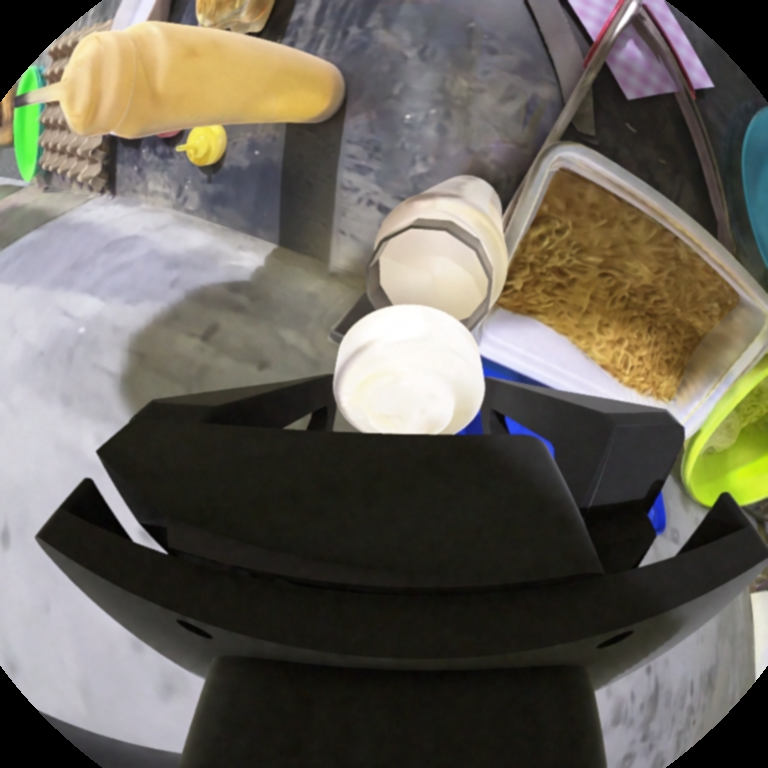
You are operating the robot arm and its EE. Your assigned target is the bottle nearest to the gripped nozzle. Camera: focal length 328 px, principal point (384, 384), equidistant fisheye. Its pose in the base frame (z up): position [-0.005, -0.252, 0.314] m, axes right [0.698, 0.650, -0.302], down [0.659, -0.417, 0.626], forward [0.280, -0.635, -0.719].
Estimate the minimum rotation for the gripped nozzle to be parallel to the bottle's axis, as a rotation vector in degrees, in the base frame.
[5, -15, 0]

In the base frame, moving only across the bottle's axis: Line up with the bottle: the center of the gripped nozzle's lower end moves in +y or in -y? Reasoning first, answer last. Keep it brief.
Move right ≈ -6.2 mm, along [0.90, 0.44, 0.00]
Move away from the camera ≈ -23.1 mm, along [0.44, -0.90, 0.00]
y: -6.2 × 0.44 + -23.1 × -0.9 = 18.1 mm
Answer: +y

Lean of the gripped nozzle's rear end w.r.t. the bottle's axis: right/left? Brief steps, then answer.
Leading end at (409, 366)
20 mm back along its center line: (409, 408)
If it were straight, that would be at (394, 402)
The difference has a component of 16.1 px right
At about 3.0 px/mm, that's 16.1 / 3.0 = 5.4 mm
Its rear end leans asin(5.4 / 20) = 16° that way, so its leading end points left
Answer: right

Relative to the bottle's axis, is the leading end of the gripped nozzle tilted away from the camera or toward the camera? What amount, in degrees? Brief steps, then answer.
Leading end at (409, 366)
20 mm back along its center line: (409, 408)
If it were straight, that would be at (394, 402)
The difference has a component of 1.2 px away from the camera
At about 2.09 px/mm, that's 1.2 / 2.09 = 0.6 mm
Its rear end leans asin(0.6 / 20) = 2° that way, so its leading end points toward the camera
Answer: toward, 2°

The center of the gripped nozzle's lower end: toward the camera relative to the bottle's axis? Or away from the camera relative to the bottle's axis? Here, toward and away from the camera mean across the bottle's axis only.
away

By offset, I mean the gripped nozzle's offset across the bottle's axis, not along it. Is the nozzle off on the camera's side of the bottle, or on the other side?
the other side

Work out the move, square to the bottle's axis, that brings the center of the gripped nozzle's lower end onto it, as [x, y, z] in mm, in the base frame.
[-15.7, 18.1, 0.0]

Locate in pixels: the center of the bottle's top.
(426, 288)

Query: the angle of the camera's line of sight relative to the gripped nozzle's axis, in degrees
44°

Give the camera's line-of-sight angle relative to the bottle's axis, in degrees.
26°

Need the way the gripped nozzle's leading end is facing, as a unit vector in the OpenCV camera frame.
[0.05, -0.73, 0.68]

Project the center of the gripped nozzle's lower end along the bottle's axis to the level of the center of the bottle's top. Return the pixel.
(420, 340)

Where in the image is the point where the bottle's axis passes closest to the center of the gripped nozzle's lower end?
(415, 310)
